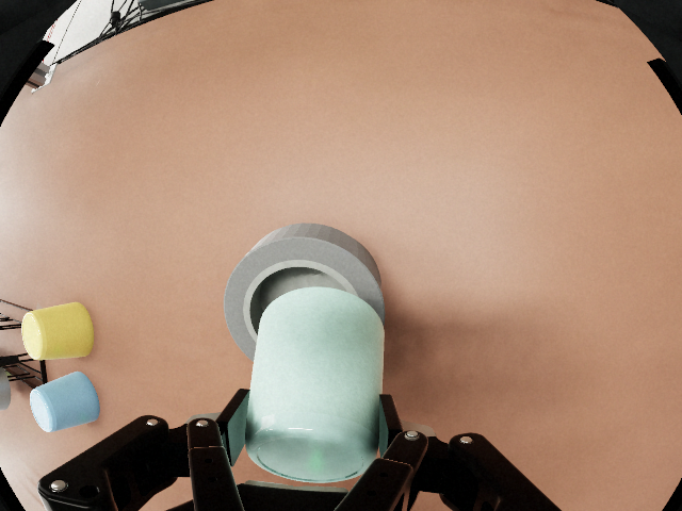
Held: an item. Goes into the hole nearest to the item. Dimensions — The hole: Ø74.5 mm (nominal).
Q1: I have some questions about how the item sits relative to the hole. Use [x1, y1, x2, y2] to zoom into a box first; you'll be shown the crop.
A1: [220, 170, 520, 470]
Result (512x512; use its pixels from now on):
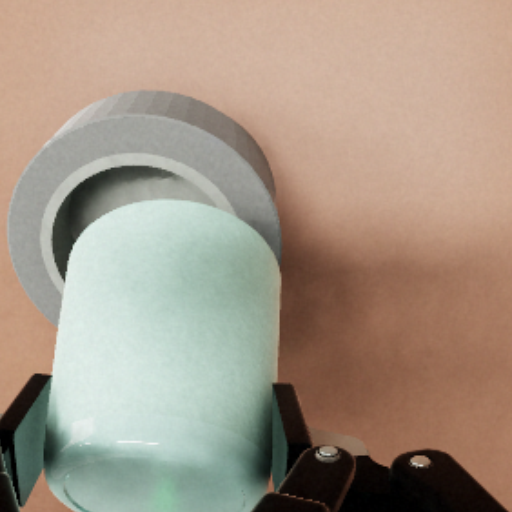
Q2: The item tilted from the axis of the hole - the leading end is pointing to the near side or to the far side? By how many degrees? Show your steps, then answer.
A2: Leading end at (173, 285)
50 mm back along its center line: (162, 405)
If it were straight, that would be at (158, 378)
The difference has a component of 28.5 px to the far side
At about 2.59 px/mm, that's 28.5 / 2.59 = 11.0 mm
Its tail end leans asin(11.0 / 50) = 13° that way, so its leading end points to the near side
So: near side, 13°
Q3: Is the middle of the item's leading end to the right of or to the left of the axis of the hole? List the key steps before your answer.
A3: Leading end at (173, 285), hole at (140, 251)
Gap along the axis ≈ 34.3 mm
Pushed straight in, it lands at (180, 240)
Its miss has a component of 36.8 px right
Scale that way ≈ 2.49 px/mm
Offset = 36.8 / 2.49 = 14.8 mm
So: right
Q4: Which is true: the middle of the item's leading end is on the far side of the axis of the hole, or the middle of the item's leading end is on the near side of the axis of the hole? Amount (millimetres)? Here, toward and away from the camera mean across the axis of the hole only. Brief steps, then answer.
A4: Leading end at (173, 285), hole at (140, 251)
Gap along the axis ≈ 34.3 mm
Pushed straight in, it lands at (180, 240)
Its miss has a component of 20.4 px to the near side
Scale that way ≈ 2.19 px/mm
Offset = 20.4 / 2.19 = 9.3 mm
So: near side, 9.3 mm
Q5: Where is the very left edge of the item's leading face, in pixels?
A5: (68, 264)
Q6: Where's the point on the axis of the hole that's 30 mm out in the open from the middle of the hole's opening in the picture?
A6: (129, 290)
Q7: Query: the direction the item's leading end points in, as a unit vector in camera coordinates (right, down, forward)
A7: [0.02, -0.51, 0.86]
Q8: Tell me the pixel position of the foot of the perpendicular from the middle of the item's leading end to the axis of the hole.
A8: (127, 297)
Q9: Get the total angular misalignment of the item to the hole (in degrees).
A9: 13°
